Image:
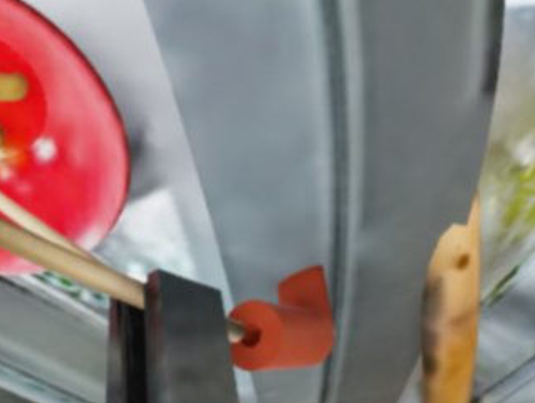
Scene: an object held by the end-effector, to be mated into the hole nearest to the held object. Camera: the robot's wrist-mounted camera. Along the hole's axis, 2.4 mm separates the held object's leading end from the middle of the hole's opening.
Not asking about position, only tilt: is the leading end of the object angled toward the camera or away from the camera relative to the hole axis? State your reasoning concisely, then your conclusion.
If it were straight, the object would be seen about 33° from end-on
It's seen about 43° from end-on
Its back end leans 43 - 33 = 10° away from the camera, so its leading end points toward the camera
So: Toward
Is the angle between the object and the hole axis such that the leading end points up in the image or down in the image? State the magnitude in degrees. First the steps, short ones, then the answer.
Leading end at [238, 333]
50 mm back along its center line: [105, 280]
If it were straight, that would be at [117, 320]
The difference has a component of 40.1 px up in the image
At about 4.23 px/mm, that's 40.1 / 4.23 = 9.5 mm
Its back end leans asin(9.5 / 50) = 11° that way, so its leading end points down in the image
So: Down, 11°
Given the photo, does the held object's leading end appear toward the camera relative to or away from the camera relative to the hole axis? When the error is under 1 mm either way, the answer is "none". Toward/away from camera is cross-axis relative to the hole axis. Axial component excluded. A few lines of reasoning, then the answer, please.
Leading end at [238, 333], hole at [250, 335]
Gap along the axis ≈ 2.4 mm
Pushed straight in, it lands at [242, 333]
Its miss has a component of 7.8 px away from the camera
Scale that way ≈ 2.76 px/mm
Offset = 7.8 / 2.76 = 2.8 mm
So: Away
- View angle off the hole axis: 31°
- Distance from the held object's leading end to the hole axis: 2.9 mm
